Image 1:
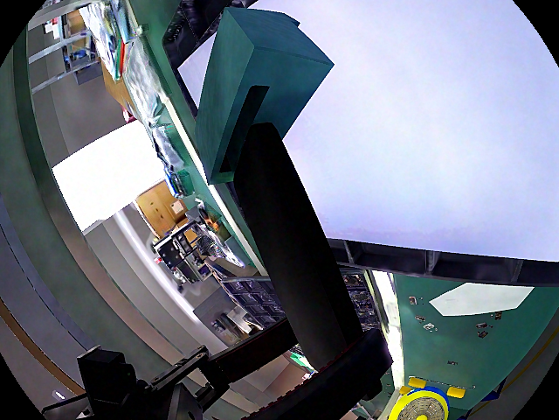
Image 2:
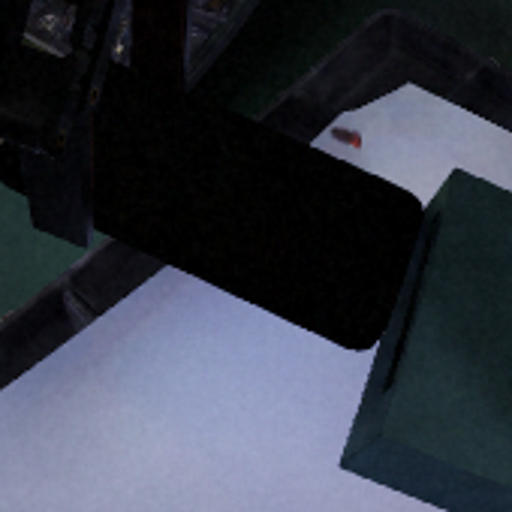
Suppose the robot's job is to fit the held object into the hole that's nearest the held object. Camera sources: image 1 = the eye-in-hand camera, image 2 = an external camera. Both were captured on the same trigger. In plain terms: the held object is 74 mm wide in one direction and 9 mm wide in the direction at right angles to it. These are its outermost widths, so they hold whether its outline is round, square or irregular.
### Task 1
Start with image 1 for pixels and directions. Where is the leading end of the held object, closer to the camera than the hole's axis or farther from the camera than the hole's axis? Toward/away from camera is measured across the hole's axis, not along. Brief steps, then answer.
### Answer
Image 1: leading end at (245, 154), hole at (238, 137)
Image 2: leading end at (404, 275), hole at (413, 298)
Let g be the gap along the axis, d the offset away from image 1's camera, and s the offset to the right in image 1
s ≈ 0.4 mm
In image 1 it looks 11.2 mm out along the axis: 0.81 g + 0.59 d = 11.2
In image 2 it looks 6.7 mm out along the axis: 0.98 g + 0.19 d + 0.11 s = 6.7
Solving: g = 4.2 mm, d = 13.2 mm
=> Farther
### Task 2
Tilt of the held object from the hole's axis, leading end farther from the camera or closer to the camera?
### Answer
Closer
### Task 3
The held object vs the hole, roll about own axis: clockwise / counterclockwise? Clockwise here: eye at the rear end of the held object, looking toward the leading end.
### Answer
Counterclockwise
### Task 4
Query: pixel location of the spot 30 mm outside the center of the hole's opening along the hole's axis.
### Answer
(255, 182)
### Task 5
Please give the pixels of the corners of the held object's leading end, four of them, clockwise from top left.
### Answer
(249, 121), (266, 119), (243, 175), (232, 178)
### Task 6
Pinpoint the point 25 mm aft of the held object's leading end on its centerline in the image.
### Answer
(260, 190)
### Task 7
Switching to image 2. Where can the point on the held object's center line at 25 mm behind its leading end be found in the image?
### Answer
(344, 247)
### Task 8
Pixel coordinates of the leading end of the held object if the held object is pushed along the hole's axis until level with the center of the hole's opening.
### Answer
(414, 279)
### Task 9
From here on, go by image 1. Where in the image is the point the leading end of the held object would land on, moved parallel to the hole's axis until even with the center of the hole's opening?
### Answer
(243, 148)
